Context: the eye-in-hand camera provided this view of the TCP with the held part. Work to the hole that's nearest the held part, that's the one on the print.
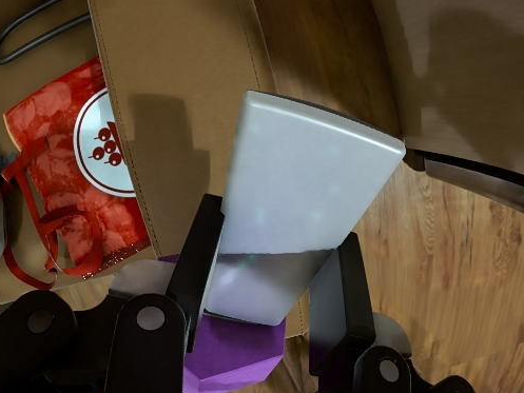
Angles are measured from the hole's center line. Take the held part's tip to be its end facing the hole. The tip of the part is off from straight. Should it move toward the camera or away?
toward
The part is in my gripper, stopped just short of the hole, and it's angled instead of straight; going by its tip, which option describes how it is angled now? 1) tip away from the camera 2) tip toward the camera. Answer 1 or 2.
1
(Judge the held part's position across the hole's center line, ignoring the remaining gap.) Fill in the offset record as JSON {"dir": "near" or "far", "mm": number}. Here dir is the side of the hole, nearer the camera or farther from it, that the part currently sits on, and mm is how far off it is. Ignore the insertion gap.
{"dir": "near", "mm": 1.4}
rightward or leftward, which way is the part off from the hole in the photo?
rightward
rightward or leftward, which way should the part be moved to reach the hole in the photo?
leftward
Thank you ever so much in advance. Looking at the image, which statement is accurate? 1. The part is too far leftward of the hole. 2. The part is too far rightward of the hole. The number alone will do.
2
